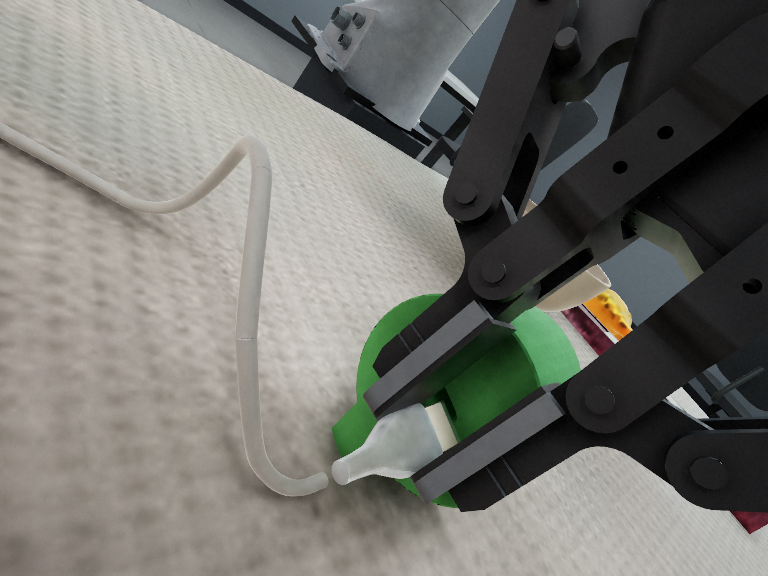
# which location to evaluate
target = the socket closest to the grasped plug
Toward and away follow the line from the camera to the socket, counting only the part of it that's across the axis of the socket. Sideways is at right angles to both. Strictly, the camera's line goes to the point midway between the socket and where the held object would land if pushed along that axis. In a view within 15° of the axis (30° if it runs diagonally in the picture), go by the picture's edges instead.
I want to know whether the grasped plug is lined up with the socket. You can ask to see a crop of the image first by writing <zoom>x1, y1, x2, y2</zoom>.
<zoom>300, 310, 540, 550</zoom>
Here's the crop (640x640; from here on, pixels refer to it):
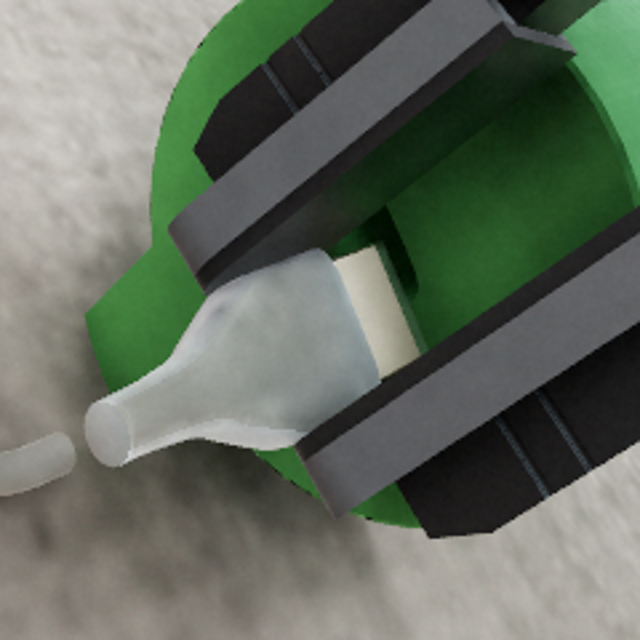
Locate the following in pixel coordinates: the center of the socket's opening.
(364, 237)
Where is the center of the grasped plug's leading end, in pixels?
(395, 299)
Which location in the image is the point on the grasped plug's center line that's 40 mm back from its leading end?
(141, 417)
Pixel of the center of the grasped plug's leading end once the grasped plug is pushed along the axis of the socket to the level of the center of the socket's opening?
(405, 295)
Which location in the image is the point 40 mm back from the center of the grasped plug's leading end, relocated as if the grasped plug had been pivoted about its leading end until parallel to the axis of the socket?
(150, 409)
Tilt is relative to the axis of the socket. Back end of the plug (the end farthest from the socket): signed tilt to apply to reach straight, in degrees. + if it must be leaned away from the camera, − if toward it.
-2°
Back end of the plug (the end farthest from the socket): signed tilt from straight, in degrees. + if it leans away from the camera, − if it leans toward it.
2°
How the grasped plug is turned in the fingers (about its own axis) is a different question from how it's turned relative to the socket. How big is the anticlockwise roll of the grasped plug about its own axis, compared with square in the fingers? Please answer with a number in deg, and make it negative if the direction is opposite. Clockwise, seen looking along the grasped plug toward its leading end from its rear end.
-14
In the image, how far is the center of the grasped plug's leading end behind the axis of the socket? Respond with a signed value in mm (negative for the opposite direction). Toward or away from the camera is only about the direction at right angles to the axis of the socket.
-2.0
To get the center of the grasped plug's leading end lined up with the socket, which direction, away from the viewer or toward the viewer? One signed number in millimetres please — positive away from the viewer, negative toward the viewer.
2.0
